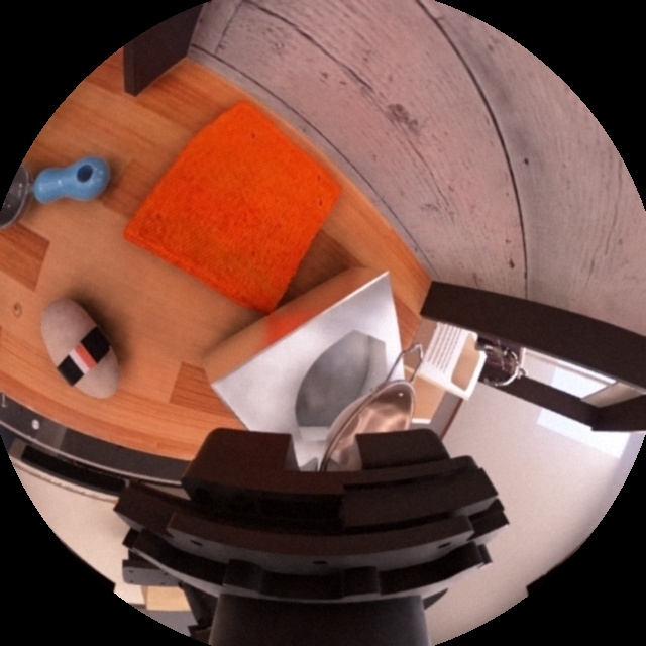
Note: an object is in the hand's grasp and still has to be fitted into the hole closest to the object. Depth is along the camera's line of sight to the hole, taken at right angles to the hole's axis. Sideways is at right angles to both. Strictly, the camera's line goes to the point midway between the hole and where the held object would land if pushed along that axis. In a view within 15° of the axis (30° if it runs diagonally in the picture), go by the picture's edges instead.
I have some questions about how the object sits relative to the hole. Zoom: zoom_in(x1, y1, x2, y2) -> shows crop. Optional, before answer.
zoom_in(250, 310, 490, 550)
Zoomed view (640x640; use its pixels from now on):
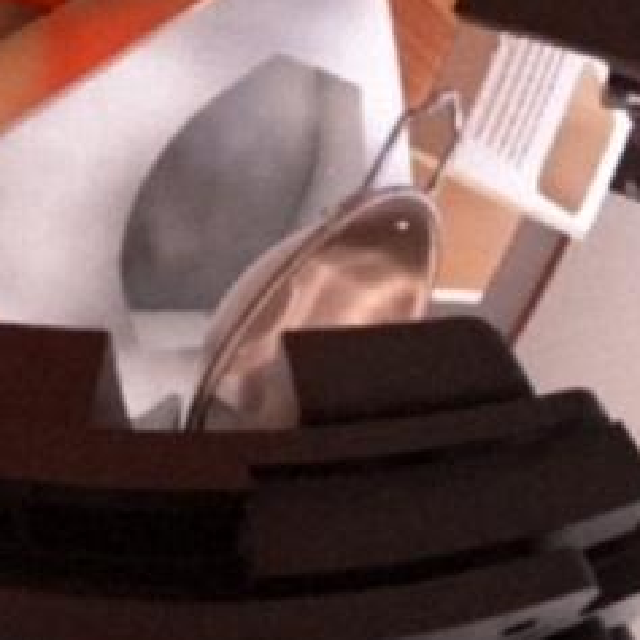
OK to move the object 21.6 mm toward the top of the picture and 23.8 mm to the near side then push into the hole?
No. Tilt the object's rear end 4° toward the bottom of the picture, pivoting on its leading end. Then make that move, and slide it straight in.
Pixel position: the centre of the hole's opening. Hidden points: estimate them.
(258, 216)
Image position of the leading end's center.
(258, 311)
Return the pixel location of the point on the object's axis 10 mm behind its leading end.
(283, 327)
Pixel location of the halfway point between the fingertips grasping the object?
(190, 405)
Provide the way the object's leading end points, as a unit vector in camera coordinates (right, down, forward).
[-0.63, -0.21, 0.75]
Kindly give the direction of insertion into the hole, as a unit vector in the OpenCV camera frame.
[-0.58, -0.24, 0.78]
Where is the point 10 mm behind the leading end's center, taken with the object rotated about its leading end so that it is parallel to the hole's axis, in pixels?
(281, 329)
